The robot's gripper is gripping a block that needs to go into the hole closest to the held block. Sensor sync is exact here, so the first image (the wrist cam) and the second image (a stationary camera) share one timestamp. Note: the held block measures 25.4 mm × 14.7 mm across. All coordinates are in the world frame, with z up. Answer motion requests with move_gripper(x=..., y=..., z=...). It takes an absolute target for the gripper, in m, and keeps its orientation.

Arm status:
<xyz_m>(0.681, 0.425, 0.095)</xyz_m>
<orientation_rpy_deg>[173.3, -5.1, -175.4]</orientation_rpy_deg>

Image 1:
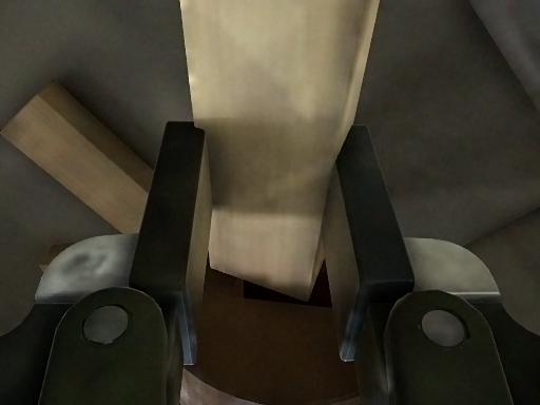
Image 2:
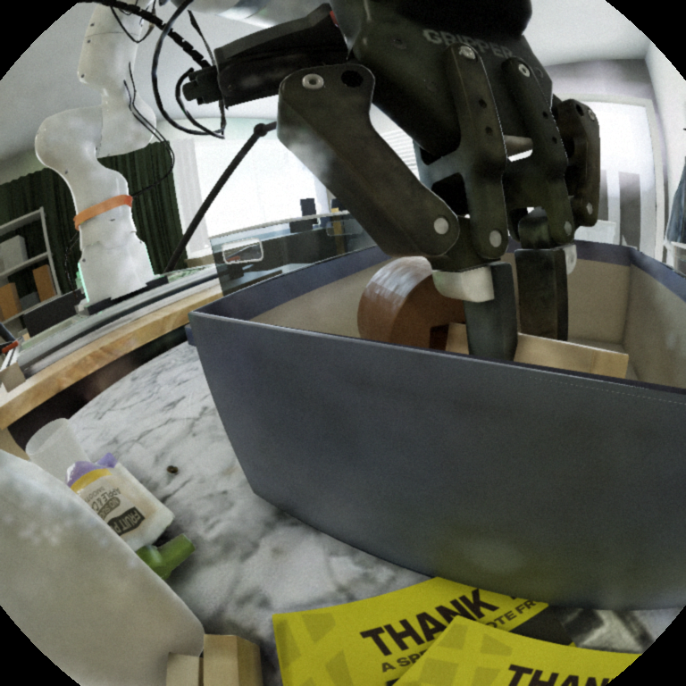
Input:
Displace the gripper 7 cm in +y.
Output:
move_gripper(x=0.681, y=0.495, z=0.095)
